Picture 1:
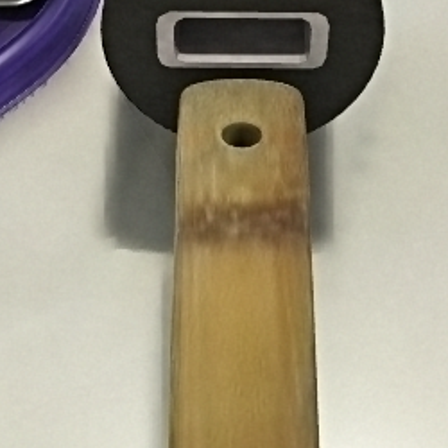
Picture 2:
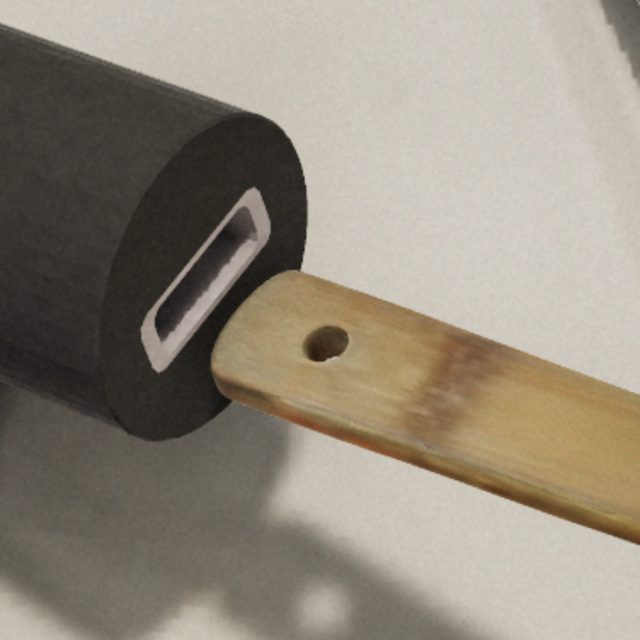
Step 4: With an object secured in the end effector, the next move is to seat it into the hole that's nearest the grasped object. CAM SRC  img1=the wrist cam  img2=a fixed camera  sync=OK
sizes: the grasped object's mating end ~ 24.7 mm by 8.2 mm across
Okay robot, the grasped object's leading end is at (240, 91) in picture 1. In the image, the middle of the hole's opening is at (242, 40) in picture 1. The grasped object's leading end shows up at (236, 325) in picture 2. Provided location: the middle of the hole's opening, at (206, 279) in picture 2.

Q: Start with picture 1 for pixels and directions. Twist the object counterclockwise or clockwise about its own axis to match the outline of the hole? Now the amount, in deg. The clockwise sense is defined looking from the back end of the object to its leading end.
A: 0°
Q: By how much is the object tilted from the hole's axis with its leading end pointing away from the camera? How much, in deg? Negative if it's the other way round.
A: 1
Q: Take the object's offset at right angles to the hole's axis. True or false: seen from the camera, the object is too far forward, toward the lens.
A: False
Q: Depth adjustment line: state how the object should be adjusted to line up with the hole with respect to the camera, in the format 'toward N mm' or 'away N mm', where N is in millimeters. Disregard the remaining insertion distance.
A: toward 10 mm
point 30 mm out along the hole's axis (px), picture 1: (241, 137)
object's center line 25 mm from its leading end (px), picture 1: (241, 170)
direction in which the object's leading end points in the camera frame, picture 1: [0.01, -0.70, 0.71]
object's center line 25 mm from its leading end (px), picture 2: (359, 370)
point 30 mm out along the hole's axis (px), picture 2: (355, 336)
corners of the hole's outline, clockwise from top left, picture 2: (245, 199), (261, 242), (167, 359), (150, 317)
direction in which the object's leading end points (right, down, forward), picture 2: [-0.81, -0.29, 0.51]
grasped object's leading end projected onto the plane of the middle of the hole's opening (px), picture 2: (220, 318)
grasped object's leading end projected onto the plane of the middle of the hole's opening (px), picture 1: (240, 81)
